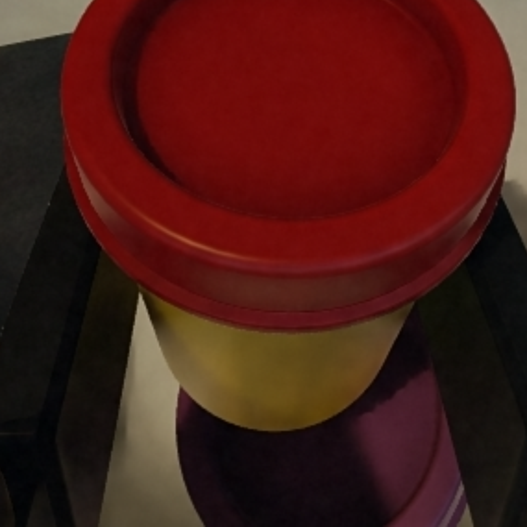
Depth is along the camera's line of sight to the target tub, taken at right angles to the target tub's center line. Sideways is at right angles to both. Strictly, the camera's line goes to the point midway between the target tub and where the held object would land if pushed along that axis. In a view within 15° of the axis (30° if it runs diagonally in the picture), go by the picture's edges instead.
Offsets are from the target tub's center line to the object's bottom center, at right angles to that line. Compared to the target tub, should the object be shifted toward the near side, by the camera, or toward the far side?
Toward the near side, 9 mm.
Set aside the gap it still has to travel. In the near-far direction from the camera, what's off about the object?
It's too far from the camera.
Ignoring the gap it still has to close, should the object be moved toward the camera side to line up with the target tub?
Yes
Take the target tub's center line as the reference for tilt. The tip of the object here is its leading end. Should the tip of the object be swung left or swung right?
It should be swung right.
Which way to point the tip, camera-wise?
Toward the camera.
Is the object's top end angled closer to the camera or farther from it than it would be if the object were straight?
It's angled closer to the camera.
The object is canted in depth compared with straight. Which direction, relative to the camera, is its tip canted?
Away from the camera
